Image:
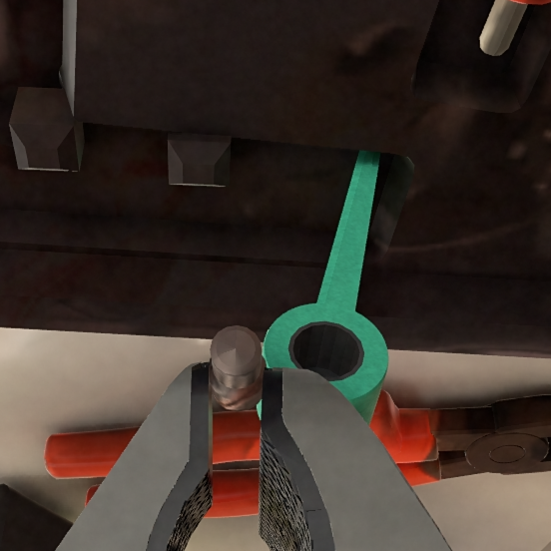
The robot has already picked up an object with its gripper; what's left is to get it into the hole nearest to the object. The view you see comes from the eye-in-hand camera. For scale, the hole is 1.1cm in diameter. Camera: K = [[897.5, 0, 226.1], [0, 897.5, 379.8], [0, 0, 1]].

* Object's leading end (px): (238, 385)
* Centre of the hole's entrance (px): (326, 350)
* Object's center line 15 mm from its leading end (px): (236, 359)
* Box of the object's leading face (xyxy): [210, 358, 266, 413]
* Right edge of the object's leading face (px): (266, 389)
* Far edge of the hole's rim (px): (329, 324)
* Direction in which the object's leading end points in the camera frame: [0.03, 0.25, 0.97]
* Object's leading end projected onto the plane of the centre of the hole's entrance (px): (237, 390)
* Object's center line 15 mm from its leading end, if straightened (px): (244, 325)
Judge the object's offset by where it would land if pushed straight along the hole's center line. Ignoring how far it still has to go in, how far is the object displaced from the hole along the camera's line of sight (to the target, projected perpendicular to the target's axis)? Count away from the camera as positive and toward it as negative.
-11 mm
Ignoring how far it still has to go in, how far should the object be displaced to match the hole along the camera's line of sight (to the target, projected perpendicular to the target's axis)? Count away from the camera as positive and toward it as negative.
+11 mm
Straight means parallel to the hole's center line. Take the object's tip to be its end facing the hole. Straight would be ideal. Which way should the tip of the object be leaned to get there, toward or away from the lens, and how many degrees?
Toward the lens, 21°
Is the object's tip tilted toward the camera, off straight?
No.
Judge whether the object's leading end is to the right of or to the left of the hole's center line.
Left
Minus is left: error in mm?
-13 mm
